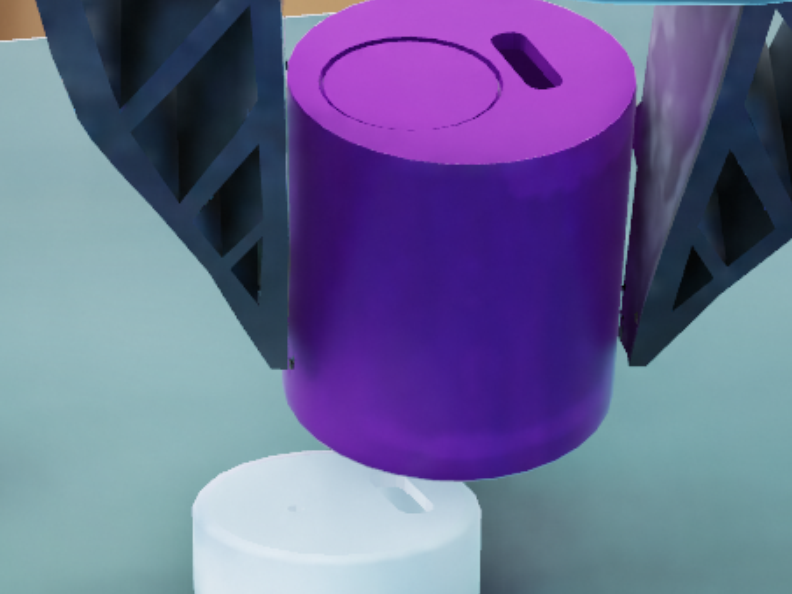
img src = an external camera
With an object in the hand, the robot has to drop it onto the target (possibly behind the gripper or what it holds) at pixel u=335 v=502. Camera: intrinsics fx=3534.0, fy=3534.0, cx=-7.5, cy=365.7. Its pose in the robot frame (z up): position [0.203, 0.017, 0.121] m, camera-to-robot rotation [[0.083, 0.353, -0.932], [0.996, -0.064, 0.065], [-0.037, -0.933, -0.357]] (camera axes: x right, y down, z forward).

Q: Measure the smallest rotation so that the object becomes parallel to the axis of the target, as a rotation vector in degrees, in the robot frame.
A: [-1, -14, 0]
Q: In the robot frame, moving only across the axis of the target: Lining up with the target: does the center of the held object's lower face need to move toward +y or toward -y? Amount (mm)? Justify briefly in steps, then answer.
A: Move to the right ≈ -9.0 mm, along [0.19, 0.98, 0.00]
Move further from the camera ≈ -15.4 mm, along [-0.98, 0.19, 0.00]
y: -9.0 × 0.98 + -15.4 × 0.19 = -11.7 mm
So: 11.7 mm -y
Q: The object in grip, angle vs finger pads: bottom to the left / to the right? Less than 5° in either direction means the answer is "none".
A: none
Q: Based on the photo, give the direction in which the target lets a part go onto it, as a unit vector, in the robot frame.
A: [0.00, 0.00, -1.00]
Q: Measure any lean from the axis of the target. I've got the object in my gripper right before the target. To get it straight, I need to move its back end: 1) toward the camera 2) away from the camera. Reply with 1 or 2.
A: 2
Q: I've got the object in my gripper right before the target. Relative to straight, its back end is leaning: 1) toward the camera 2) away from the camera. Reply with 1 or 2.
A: 1
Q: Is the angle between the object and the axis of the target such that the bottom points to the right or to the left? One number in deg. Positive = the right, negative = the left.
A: -1
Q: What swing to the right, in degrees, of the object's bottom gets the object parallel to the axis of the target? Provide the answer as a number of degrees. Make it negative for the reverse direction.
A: 1
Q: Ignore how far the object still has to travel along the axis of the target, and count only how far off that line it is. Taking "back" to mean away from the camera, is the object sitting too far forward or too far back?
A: too far back
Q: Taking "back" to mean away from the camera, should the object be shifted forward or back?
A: forward
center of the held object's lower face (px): (446, 384)
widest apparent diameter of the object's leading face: 330 px
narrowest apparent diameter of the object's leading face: 189 px
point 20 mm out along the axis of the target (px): (334, 266)
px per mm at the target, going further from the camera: 4.9
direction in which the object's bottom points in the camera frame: [0.04, 0.82, 0.58]
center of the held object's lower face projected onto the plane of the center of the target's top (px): (446, 430)
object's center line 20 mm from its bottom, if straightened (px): (448, 155)
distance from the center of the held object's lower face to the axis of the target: 17.8 mm
